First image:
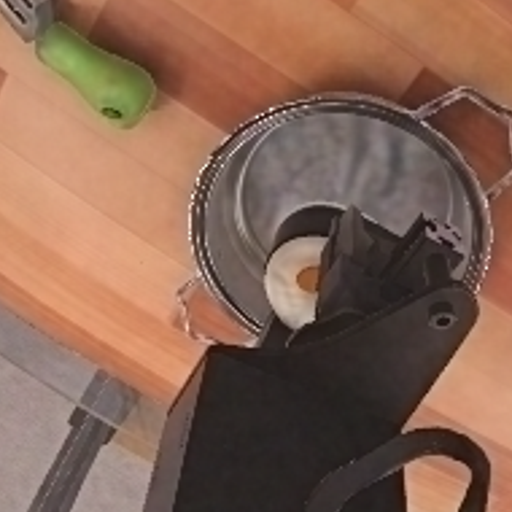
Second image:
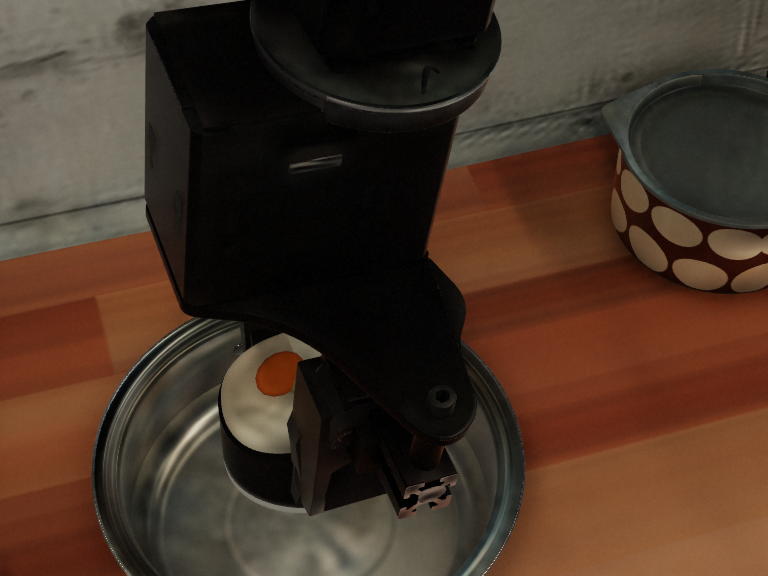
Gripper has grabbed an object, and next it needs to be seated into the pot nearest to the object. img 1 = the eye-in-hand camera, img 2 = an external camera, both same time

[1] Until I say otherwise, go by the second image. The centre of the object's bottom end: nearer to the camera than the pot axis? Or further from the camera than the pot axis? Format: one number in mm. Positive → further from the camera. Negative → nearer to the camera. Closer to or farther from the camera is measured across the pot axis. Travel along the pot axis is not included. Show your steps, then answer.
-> The second image: leading end at [307, 448], pot at [309, 452]
The first image: leading end at [334, 249], pot at [337, 245]
Let g be the gap along the axis, d the offset away from the second image's camera, and s the offset to the right in the second image
s ≈ -0.4 mm
In the second image it looks 0.8 mm out along the axis: 0.55 g + 0.84 d = 0.8
In the first image it looks 1.3 mm out along the axis: 0.5 g - 0.66 d + 0.56 s = 1.3
Solving: g = 2.3 mm, d = -0.6 mm
Answer: -0.6
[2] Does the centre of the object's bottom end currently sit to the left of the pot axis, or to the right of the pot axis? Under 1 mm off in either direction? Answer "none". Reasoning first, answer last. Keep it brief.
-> Leading end at [307, 448], pot at [309, 452]
Gap along the axis ≈ 2.4 mm
Pushed straight in, it lands at [308, 454]
Its miss has a component of 1.8 px to the left
Scale that way ≈ 4.39 px/mm
Offset = 1.8 / 4.39 = 0.4 mm
Answer: none
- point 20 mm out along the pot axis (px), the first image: [331, 278]
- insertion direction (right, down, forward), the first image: [0.06, -0.38, 0.92]
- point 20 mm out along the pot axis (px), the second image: [308, 401]
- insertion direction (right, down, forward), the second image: [-0.03, 0.65, 0.76]
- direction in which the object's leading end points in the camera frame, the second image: [-0.04, 0.64, 0.77]
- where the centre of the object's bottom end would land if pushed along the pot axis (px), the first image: [335, 245]
